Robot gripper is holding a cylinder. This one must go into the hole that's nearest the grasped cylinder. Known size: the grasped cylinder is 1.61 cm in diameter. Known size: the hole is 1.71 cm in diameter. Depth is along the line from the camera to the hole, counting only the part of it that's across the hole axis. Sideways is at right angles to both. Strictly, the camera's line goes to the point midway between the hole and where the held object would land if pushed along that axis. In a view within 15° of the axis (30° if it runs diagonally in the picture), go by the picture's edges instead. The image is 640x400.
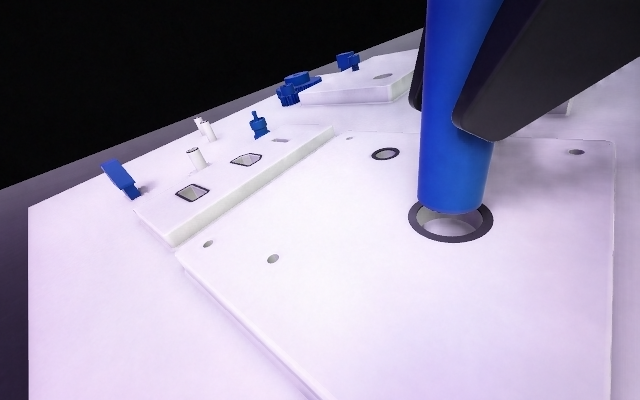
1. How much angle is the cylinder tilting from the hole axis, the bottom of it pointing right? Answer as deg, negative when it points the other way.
-4
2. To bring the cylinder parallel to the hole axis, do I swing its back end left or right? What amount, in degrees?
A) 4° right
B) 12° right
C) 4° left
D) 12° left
C
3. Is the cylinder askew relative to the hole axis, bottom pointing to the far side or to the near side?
near side
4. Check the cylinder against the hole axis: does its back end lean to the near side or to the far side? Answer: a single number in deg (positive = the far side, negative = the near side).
4
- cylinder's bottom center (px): [448, 198]
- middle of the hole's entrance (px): [447, 215]
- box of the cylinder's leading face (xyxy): [417, 184, 482, 215]
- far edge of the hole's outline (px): [448, 198]
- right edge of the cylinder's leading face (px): [482, 201]
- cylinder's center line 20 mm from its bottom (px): [457, 127]
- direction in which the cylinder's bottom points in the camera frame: [0.15, 0.84, 0.52]
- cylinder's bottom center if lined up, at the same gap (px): [448, 198]
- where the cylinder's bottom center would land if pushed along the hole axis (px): [447, 215]
